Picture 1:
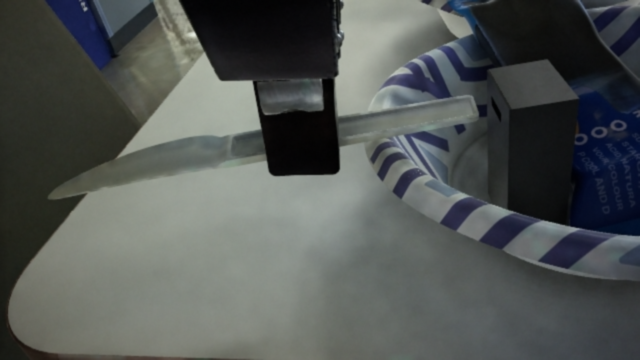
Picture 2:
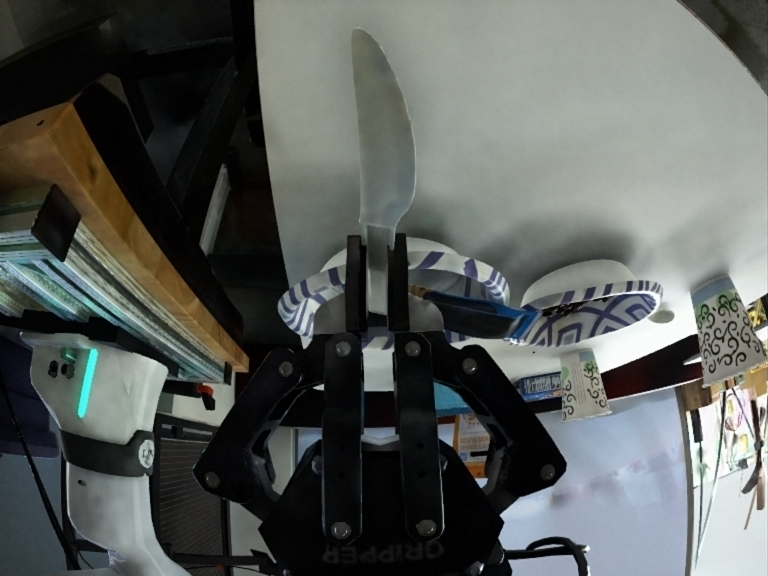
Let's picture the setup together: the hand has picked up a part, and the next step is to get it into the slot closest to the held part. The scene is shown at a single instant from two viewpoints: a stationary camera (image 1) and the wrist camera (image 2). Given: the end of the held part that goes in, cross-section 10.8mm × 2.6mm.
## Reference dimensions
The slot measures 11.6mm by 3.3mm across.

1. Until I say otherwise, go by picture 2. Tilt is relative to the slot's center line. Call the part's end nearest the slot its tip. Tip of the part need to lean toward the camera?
No

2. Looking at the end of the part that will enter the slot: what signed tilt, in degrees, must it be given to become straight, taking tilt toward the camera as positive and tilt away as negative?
-2°

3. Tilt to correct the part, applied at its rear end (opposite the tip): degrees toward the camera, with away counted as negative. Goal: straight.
2°

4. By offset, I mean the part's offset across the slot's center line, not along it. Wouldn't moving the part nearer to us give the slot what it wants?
No

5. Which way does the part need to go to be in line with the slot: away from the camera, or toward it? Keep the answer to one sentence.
It needs to go away from the camera.

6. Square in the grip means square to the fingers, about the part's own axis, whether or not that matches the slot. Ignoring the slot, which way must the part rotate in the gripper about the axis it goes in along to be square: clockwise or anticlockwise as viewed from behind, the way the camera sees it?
anticlockwise

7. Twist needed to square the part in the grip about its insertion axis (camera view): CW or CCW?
CCW

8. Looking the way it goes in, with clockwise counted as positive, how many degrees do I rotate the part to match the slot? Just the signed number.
-12

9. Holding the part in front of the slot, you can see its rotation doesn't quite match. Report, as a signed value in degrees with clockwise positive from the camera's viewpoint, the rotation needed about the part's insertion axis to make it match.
-12 degrees
